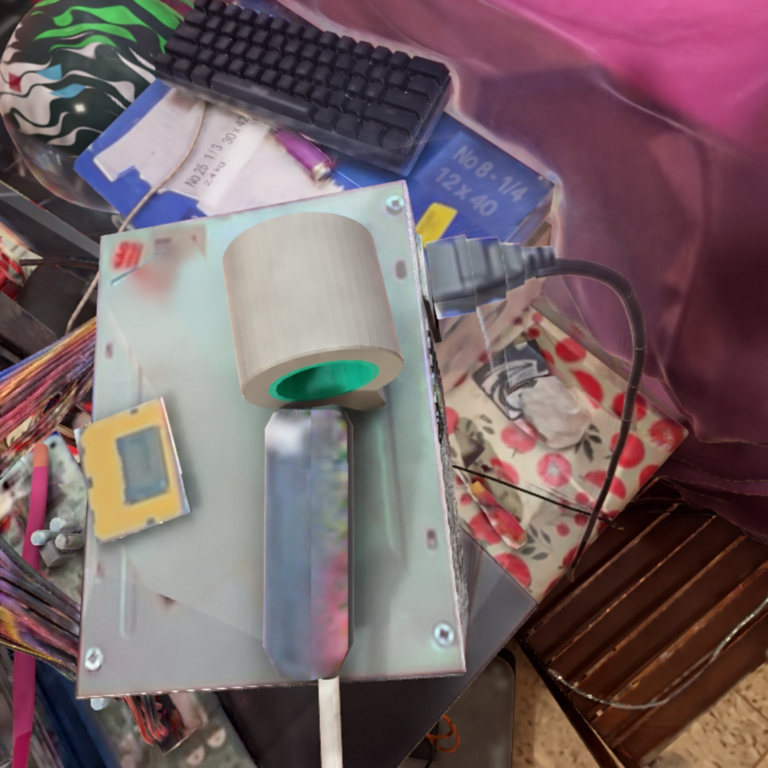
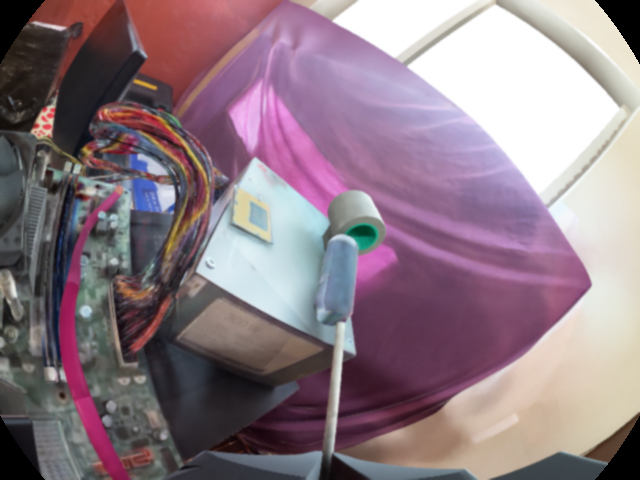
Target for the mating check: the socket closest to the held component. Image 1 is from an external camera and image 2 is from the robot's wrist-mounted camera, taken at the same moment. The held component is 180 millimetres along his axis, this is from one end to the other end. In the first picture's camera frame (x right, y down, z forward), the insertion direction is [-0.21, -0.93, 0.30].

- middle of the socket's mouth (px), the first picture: (324, 382)
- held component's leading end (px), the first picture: (309, 408)
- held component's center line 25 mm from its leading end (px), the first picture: (311, 507)
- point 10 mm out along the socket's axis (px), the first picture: (332, 422)
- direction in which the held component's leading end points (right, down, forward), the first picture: [-0.03, -0.99, 0.11]
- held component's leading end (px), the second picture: (343, 243)
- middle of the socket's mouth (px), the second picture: (361, 237)
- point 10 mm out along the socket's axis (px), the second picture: (364, 246)
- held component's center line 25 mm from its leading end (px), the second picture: (340, 268)
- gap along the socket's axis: 1.8 mm
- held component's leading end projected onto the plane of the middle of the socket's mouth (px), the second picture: (342, 241)
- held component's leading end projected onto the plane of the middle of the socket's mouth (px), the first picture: (308, 401)
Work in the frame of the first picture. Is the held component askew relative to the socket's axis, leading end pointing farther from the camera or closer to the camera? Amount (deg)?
13° closer
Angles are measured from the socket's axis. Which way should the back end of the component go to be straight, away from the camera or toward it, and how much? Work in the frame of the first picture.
Toward the camera, 13 degrees.
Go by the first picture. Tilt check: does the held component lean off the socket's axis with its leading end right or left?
right
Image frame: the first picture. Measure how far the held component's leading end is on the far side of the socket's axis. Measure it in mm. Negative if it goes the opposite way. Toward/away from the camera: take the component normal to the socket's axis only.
12.6
